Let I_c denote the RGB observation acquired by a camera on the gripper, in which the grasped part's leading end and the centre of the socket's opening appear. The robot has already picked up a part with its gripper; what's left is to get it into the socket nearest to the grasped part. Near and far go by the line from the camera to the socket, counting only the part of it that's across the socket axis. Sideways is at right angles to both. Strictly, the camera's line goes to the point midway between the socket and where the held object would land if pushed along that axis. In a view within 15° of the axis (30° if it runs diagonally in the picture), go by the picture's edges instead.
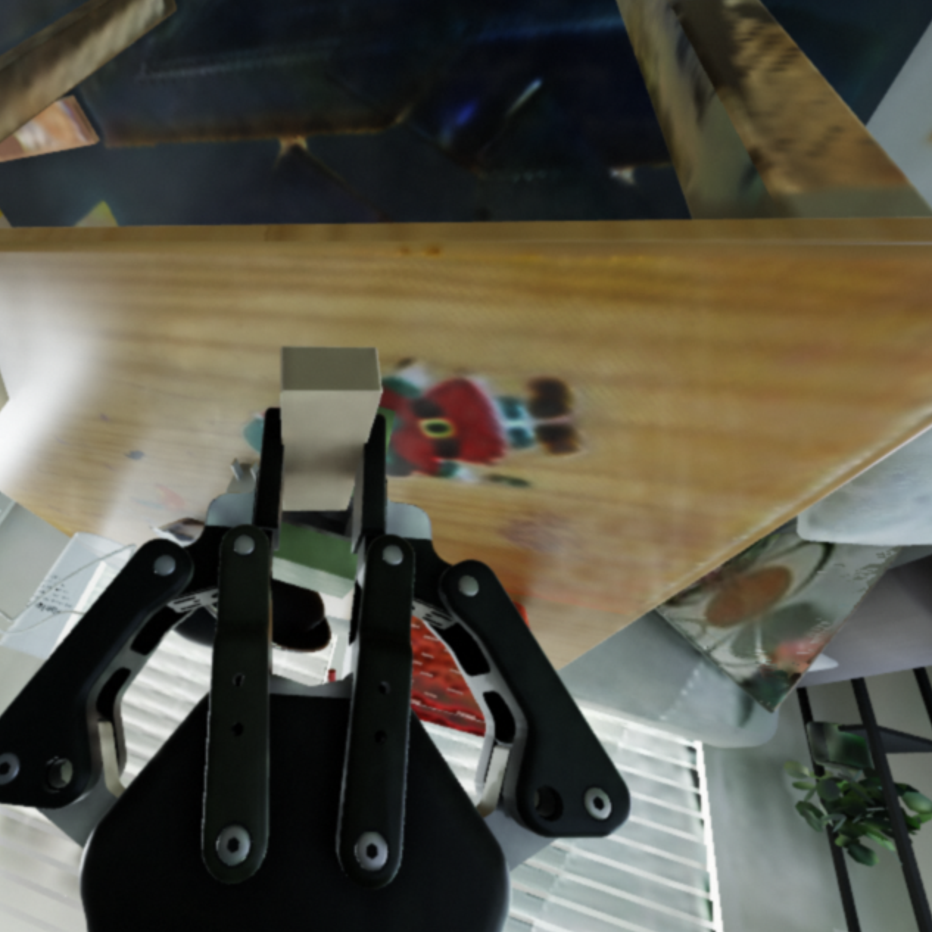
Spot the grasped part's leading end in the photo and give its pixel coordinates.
(314, 493)

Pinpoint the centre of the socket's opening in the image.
(324, 510)

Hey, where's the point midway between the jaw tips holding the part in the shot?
(324, 425)

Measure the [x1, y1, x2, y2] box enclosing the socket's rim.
[288, 484, 359, 538]

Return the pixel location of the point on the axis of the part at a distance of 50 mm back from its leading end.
(323, 423)

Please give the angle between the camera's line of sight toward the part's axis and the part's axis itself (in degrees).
24 degrees

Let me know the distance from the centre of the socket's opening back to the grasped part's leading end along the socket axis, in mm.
9.5 mm

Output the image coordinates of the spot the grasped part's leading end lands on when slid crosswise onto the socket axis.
(329, 501)

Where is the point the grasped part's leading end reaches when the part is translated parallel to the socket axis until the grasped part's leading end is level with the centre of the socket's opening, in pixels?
(310, 503)

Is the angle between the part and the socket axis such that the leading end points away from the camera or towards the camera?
away

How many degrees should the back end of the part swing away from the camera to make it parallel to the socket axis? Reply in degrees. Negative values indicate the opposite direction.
2

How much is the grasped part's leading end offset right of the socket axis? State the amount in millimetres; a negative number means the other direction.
-6.3

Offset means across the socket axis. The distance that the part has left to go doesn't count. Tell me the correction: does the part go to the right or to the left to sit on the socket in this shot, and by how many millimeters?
To the right, 6.3 millimeters

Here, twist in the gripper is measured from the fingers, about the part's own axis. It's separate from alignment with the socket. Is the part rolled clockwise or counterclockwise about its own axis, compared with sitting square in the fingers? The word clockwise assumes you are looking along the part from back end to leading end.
counterclockwise

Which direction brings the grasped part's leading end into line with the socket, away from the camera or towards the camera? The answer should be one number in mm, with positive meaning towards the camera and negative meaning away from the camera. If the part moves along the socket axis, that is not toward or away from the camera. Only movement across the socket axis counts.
0.5

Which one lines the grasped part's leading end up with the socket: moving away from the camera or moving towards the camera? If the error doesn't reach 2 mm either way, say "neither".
neither

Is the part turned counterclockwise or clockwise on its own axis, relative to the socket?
counterclockwise

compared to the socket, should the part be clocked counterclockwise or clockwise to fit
clockwise
